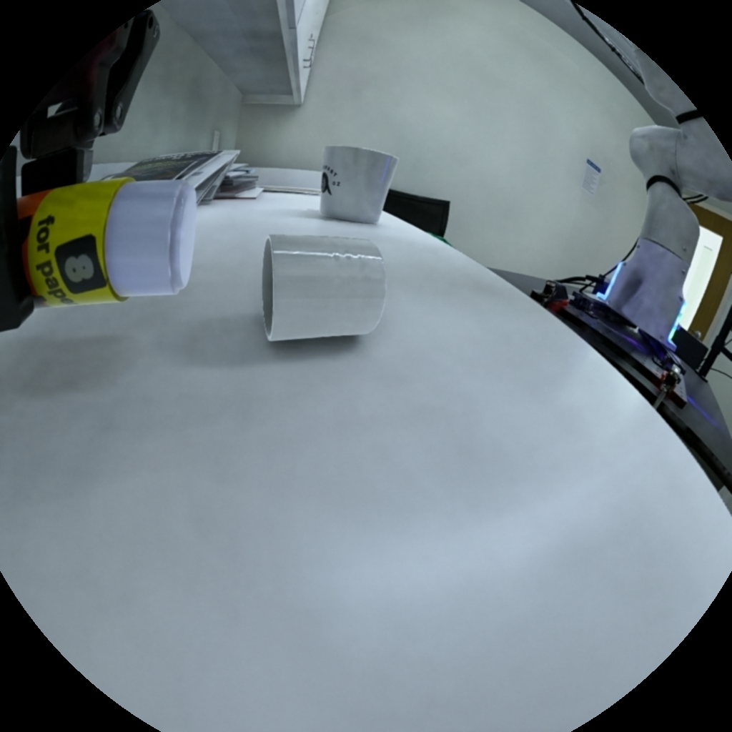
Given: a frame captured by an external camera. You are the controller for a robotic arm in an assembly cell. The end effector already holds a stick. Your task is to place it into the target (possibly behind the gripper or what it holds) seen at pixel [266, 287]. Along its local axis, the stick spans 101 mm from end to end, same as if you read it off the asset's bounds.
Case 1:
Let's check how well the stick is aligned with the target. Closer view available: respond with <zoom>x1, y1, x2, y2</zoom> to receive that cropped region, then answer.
<zoom>0, 0, 430, 430</zoom>
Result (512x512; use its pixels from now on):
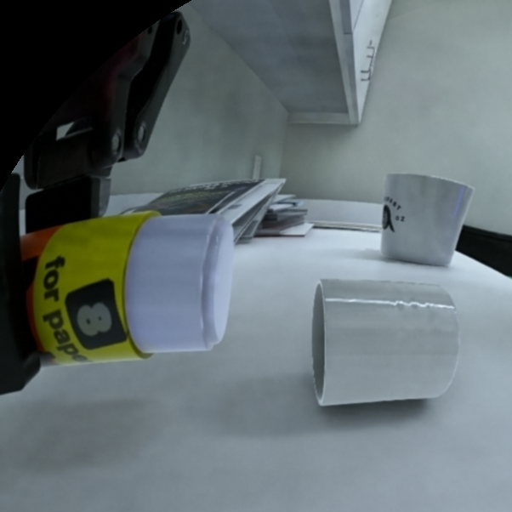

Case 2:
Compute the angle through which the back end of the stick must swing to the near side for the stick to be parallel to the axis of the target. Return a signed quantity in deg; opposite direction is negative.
-0.8

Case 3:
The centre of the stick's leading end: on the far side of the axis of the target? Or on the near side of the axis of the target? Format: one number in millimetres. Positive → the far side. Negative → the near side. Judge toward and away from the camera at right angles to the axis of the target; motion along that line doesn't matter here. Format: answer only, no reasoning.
-8.2

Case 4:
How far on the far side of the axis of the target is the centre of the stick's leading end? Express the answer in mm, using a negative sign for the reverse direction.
-8.2

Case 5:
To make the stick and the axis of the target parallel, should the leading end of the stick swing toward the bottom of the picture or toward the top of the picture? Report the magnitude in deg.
up, 4.4°

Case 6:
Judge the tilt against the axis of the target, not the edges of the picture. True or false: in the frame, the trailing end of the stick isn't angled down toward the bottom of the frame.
True

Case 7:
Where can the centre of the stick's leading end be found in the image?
(224, 281)

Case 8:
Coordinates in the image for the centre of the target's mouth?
(317, 342)

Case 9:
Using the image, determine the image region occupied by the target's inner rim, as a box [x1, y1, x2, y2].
[312, 282, 325, 401]

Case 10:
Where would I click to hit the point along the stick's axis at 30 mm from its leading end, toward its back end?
(93, 290)

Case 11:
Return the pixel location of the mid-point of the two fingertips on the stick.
(42, 351)

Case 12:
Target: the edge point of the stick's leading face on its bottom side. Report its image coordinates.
(220, 343)

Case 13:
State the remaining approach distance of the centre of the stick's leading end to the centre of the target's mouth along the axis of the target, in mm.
20.0 mm

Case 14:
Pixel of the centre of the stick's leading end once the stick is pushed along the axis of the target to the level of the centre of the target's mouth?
(323, 277)
